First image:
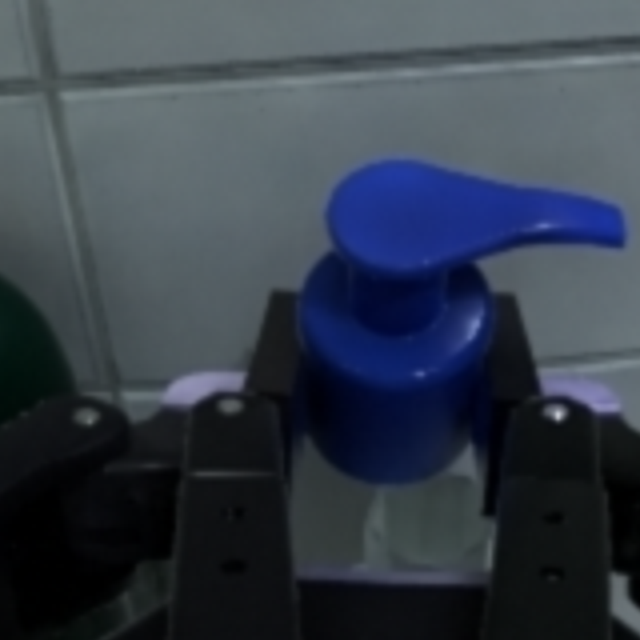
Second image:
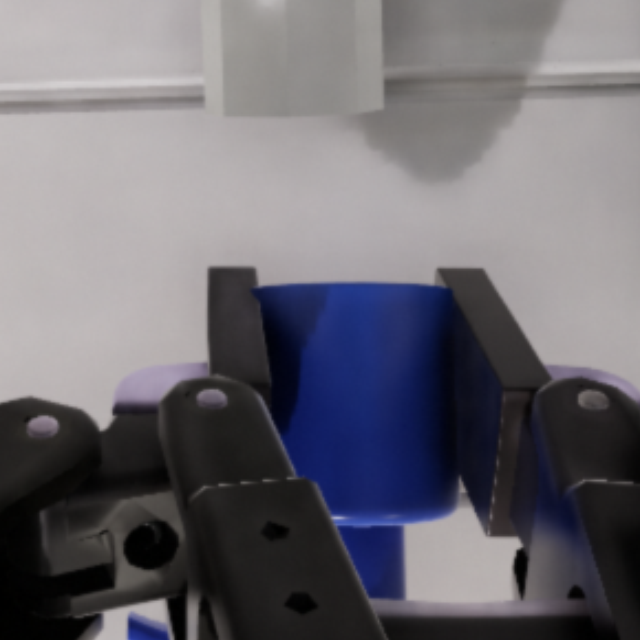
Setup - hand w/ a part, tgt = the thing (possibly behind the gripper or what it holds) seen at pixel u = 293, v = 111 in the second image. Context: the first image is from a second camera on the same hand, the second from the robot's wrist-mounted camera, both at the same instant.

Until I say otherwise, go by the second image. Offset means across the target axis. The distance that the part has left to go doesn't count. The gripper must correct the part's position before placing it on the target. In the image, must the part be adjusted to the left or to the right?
To the left
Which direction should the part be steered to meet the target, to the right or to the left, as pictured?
It should be steered to the left.
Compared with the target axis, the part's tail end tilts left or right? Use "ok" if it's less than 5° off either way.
ok
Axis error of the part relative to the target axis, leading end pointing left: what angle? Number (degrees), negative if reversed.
-0.4
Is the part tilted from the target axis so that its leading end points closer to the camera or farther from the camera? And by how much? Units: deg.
16.1° farther
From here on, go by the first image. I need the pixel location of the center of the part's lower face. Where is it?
(390, 408)
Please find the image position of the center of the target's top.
(431, 516)
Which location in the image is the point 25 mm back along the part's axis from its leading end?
(395, 323)
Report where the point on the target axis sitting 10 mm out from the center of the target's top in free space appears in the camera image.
(432, 480)
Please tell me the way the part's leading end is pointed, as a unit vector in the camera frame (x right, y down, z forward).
[0.08, 0.75, 0.66]
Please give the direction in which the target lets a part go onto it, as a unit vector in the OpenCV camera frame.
[0.09, 0.90, 0.42]
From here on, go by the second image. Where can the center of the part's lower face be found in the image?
(348, 289)
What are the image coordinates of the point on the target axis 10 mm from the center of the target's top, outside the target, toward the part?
(295, 181)
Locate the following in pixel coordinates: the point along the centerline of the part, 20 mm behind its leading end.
(351, 431)
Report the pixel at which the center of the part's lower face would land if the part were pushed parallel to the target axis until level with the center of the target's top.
(344, 109)
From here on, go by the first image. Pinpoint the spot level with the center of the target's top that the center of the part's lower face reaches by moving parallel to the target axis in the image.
(391, 509)
